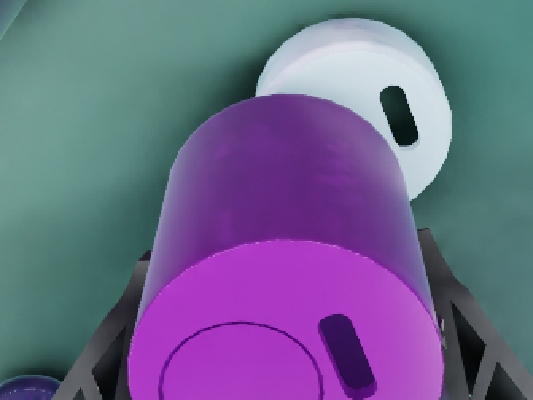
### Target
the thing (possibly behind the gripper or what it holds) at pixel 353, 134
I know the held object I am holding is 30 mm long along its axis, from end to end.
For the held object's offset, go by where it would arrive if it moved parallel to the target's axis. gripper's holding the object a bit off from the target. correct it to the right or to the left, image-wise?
to the right

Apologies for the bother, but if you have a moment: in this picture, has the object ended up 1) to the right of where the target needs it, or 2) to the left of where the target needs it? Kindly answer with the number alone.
2

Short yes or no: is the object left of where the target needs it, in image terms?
Yes

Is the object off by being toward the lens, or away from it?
Away from the lens, 6.1 mm.
